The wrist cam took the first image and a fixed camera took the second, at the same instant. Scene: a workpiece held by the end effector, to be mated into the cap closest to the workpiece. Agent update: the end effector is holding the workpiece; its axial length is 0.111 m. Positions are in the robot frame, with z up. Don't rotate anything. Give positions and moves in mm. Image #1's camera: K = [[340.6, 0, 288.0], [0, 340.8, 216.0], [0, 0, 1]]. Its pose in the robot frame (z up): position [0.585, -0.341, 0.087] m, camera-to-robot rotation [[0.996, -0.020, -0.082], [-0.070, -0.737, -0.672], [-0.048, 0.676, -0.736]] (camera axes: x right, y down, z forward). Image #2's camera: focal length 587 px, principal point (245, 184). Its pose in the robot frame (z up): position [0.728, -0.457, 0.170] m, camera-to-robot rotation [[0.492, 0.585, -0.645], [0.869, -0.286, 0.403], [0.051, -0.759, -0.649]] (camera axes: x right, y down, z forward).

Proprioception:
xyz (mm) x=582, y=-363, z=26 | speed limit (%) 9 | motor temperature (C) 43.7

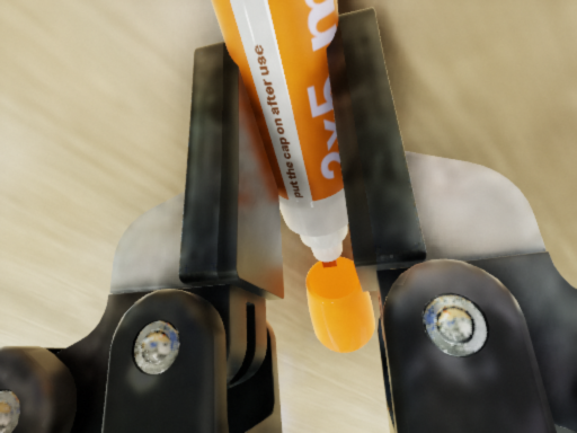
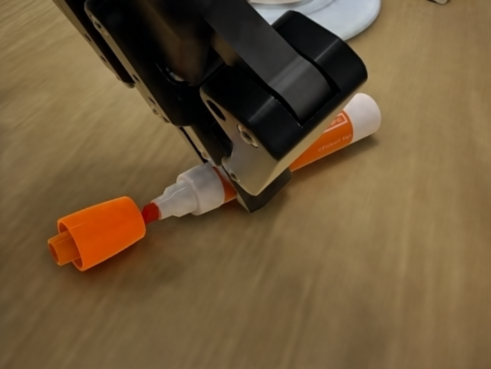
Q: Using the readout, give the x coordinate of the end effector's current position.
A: 582 mm
